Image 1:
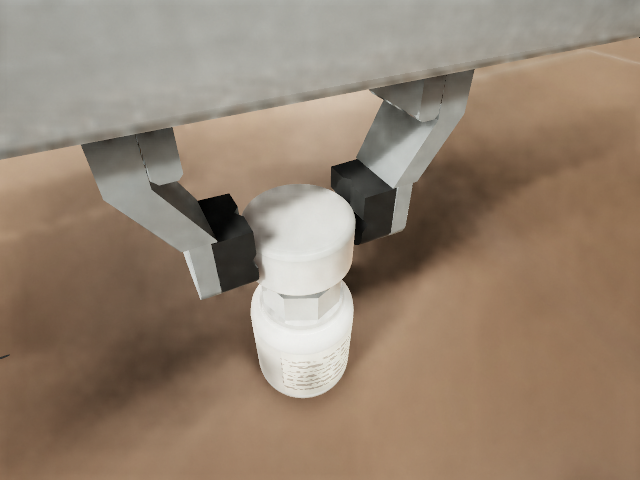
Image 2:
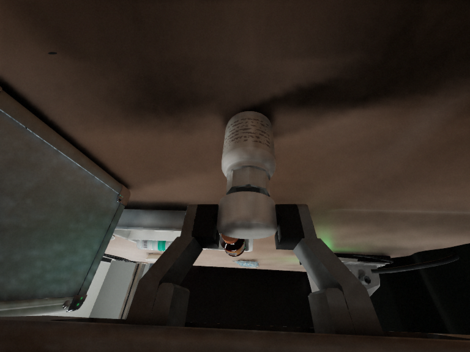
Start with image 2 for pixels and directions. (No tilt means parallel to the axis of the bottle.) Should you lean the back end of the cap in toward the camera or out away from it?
away
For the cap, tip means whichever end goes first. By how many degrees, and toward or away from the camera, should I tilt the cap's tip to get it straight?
2 degrees, toward the camera.
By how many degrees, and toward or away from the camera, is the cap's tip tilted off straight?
2 degrees, away from the camera.
